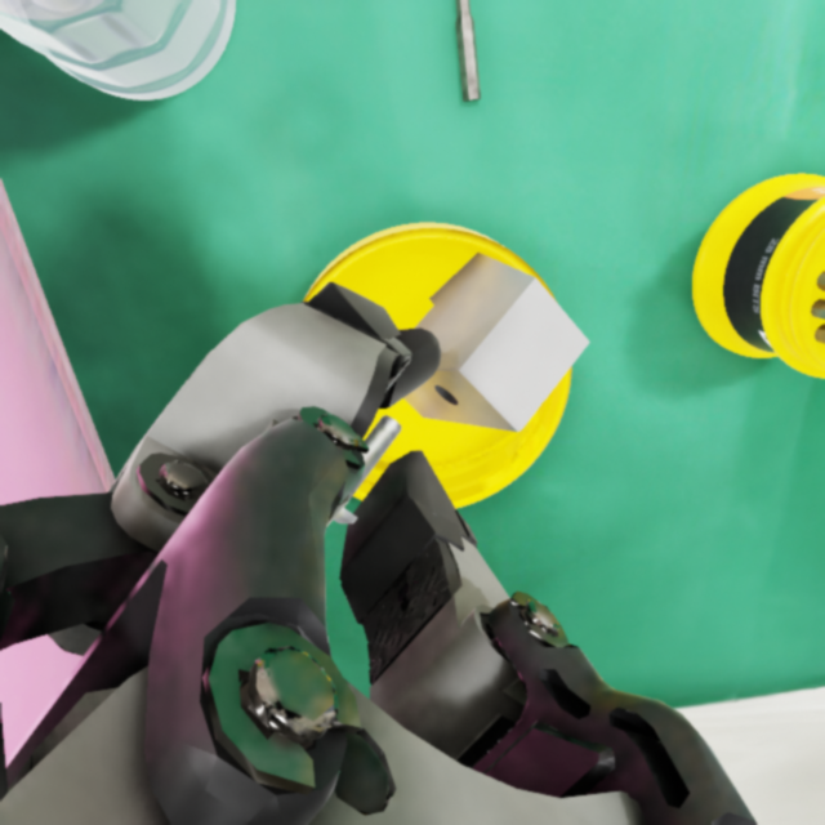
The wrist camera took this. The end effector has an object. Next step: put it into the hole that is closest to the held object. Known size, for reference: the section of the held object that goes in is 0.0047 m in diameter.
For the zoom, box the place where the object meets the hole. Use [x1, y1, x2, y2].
[350, 310, 530, 490]
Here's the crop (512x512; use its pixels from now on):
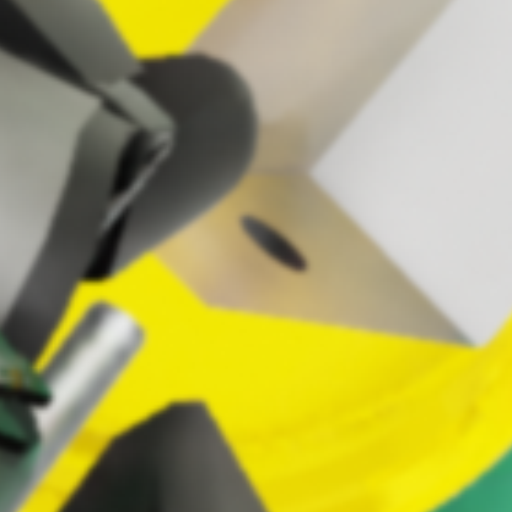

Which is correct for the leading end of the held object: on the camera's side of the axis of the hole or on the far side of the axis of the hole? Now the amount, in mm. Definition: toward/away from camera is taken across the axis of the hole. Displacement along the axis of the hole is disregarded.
camera's side, 1.8 mm

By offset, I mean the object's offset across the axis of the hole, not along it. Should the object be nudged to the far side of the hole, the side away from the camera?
Yes

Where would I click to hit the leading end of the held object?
(123, 316)

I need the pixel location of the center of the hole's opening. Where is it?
(273, 243)

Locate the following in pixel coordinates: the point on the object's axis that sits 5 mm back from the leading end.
(81, 371)

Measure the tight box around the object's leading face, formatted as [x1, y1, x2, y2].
[96, 295, 150, 336]

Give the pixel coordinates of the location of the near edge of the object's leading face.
(126, 311)

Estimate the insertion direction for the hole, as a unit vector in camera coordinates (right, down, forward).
[0.63, -0.75, 0.21]

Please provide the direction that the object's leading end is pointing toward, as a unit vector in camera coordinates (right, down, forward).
[0.58, -0.79, 0.19]

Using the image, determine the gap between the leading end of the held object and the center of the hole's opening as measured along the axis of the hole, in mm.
11.7 mm

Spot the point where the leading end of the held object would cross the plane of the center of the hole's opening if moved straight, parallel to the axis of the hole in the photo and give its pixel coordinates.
(225, 195)
